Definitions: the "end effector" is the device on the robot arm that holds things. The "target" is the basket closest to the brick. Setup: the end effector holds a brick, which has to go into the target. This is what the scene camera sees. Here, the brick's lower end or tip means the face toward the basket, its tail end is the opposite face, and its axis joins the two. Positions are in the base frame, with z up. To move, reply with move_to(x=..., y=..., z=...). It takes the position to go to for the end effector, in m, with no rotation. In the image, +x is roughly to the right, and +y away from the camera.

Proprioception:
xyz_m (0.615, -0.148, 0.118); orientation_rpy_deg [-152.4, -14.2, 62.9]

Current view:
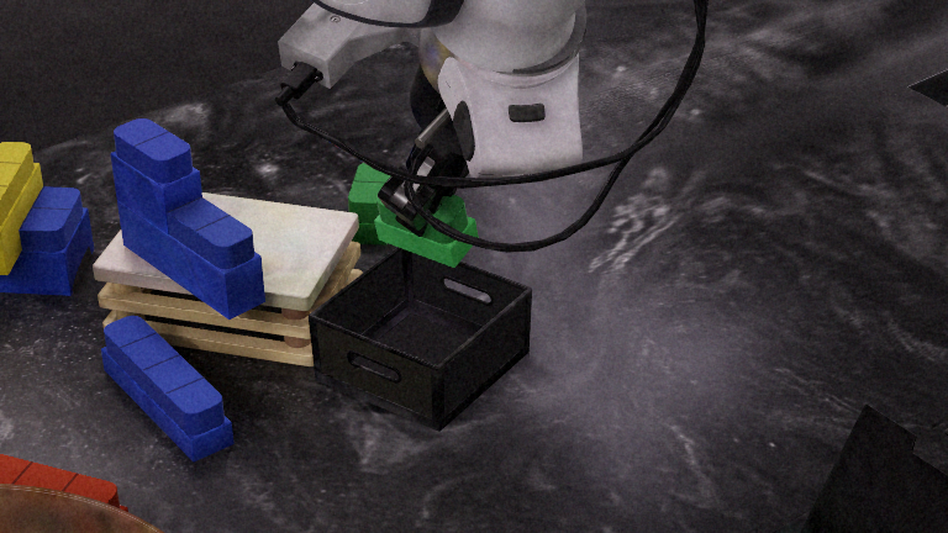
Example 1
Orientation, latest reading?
[-152.4, -14.2, 62.9]
